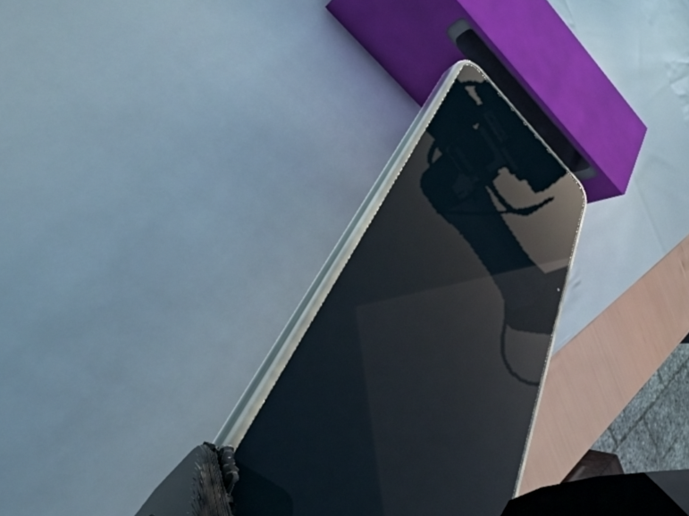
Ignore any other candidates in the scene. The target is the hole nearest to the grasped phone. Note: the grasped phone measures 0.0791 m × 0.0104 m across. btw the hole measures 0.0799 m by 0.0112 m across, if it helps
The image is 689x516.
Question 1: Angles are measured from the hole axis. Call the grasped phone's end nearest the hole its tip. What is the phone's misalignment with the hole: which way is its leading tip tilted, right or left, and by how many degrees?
Left, 4.0 degrees

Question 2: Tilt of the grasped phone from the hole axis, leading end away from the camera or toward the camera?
away

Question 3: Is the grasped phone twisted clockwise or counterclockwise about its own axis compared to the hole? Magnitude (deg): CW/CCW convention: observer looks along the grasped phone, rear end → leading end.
0.2° clockwise

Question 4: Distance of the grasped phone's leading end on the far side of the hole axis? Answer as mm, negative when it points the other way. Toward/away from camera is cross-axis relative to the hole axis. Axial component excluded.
-3.0

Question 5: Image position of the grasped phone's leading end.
(522, 130)

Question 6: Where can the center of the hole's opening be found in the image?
(524, 106)

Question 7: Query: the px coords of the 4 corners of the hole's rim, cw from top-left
(452, 40), (470, 27), (591, 167), (570, 173)

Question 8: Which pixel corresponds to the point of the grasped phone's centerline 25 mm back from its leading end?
(506, 171)

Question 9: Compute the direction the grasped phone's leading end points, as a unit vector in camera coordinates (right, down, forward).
[0.36, -0.67, 0.65]

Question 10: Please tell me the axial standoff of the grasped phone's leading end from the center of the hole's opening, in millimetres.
15.3

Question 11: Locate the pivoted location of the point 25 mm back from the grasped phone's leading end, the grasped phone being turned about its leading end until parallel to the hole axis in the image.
(499, 174)

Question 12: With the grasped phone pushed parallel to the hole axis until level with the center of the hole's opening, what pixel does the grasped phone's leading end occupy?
(535, 106)
